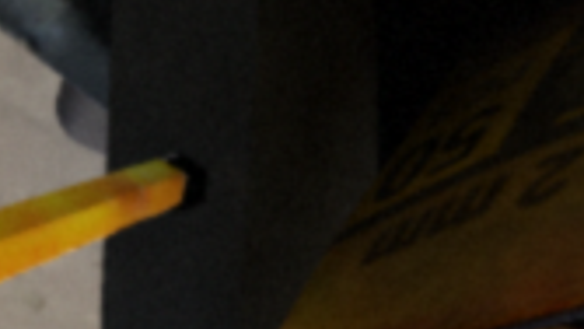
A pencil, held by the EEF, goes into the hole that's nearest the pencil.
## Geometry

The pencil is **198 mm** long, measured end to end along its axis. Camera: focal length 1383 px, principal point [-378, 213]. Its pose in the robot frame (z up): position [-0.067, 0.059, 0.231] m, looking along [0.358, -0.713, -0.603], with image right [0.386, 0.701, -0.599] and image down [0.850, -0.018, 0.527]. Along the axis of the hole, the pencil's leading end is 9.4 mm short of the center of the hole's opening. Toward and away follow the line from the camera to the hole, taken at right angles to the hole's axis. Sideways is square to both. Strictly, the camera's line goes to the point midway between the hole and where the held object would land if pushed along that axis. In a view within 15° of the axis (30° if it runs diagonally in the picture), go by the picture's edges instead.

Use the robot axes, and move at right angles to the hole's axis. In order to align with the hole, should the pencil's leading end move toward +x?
yes

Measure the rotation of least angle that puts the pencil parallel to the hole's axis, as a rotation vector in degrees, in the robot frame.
[10, 6, 4]

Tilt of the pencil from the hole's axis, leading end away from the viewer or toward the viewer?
away

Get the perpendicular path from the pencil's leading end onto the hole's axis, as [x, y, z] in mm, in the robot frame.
[2.7, -5.0, 0.9]

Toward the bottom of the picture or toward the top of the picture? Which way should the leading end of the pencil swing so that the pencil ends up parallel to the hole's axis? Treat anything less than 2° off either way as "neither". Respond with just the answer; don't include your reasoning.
neither

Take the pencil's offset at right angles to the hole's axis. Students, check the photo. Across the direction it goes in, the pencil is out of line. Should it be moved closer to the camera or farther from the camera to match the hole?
Farther

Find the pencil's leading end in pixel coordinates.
[183, 176]

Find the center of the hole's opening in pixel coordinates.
[178, 182]

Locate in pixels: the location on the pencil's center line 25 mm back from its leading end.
[143, 191]

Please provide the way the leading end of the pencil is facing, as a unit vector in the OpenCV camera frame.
[0.56, -0.11, 0.82]

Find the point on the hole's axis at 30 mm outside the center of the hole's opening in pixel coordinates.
[96, 222]

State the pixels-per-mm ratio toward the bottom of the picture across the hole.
6.1

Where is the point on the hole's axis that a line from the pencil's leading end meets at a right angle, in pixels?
[154, 194]

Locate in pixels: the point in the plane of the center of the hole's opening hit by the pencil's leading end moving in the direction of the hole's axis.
[206, 165]
